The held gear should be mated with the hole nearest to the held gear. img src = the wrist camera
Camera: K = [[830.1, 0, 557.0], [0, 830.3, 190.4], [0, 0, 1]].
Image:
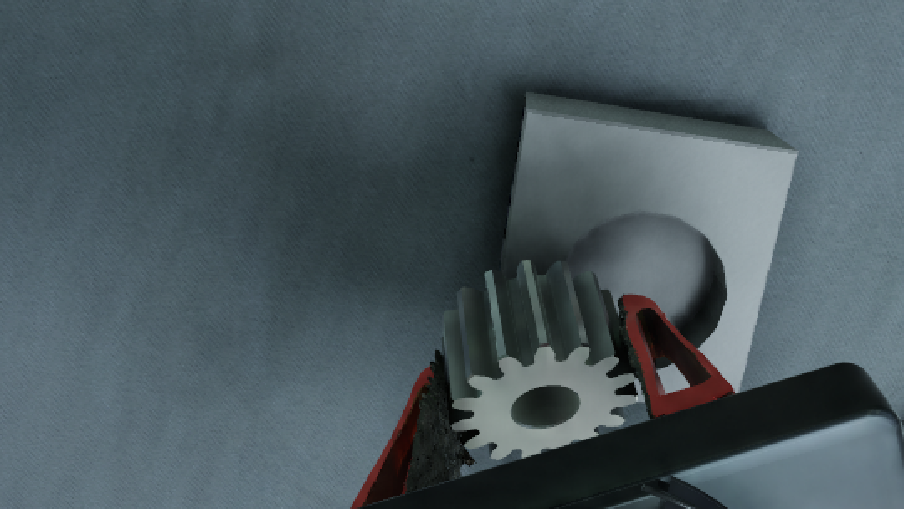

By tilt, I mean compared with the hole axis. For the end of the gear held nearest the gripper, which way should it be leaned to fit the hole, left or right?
left

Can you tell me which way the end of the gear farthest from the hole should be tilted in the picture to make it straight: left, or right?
Left

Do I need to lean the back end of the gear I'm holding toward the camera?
Yes.

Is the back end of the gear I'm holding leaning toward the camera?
No.
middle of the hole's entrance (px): (641, 293)
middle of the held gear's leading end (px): (528, 321)
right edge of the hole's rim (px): (726, 280)
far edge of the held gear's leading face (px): (536, 374)
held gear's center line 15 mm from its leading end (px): (538, 370)
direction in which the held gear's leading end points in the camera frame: [-0.18, -0.63, 0.75]
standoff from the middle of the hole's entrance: 11 mm
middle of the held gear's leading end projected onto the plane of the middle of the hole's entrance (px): (528, 303)
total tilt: 26°
